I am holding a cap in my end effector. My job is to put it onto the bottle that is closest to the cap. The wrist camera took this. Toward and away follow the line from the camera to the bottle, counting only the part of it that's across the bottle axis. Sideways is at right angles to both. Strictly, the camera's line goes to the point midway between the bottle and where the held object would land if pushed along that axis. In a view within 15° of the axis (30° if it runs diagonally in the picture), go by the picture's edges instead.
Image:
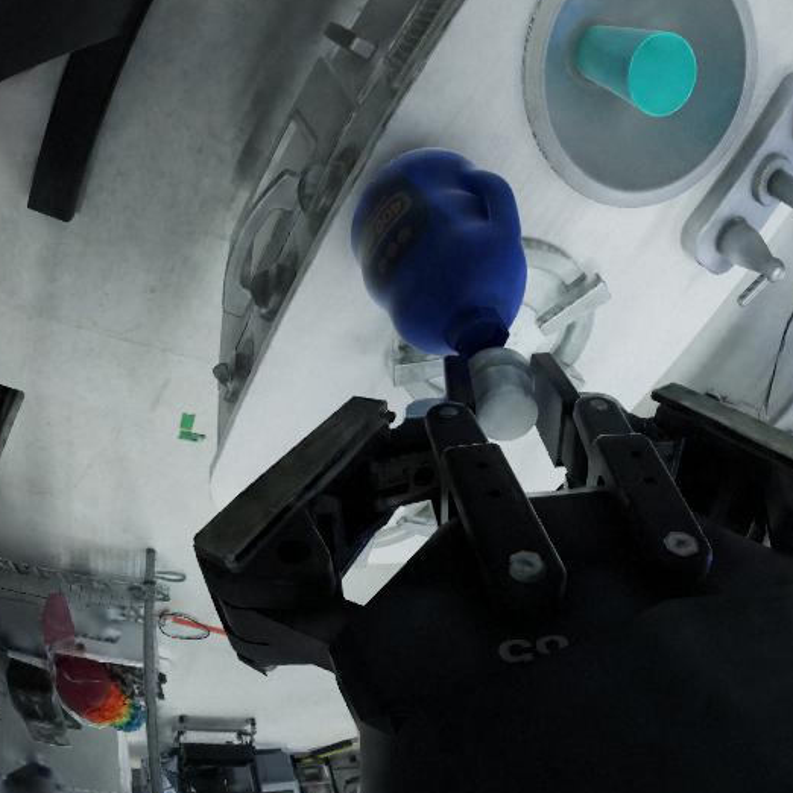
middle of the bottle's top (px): (482, 341)
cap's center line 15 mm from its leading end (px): (503, 402)
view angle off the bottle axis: 44.1°
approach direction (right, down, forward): [-0.28, -0.59, 0.76]
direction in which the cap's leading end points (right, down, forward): [-0.06, -0.40, 0.91]
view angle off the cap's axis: 30.8°
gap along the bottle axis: 7.1 mm
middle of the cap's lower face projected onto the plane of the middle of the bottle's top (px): (488, 365)
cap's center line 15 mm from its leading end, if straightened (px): (512, 409)
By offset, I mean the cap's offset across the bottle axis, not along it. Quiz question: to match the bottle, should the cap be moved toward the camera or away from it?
Toward it
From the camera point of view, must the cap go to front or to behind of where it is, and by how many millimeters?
To front, 11.7 mm
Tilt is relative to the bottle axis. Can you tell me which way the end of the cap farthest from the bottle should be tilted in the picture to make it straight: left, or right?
Right
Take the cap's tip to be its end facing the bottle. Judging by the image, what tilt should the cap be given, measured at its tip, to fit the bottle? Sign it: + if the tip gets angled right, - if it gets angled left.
-5.4°
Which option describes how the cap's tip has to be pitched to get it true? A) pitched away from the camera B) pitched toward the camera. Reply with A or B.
B
